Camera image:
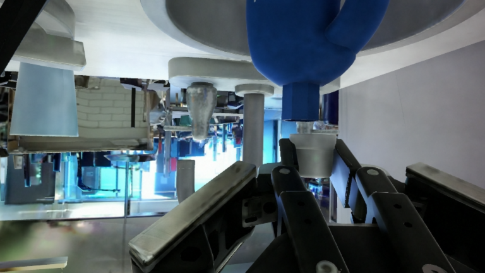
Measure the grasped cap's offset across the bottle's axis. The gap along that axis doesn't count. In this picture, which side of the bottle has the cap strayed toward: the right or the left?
It has strayed toward the right.
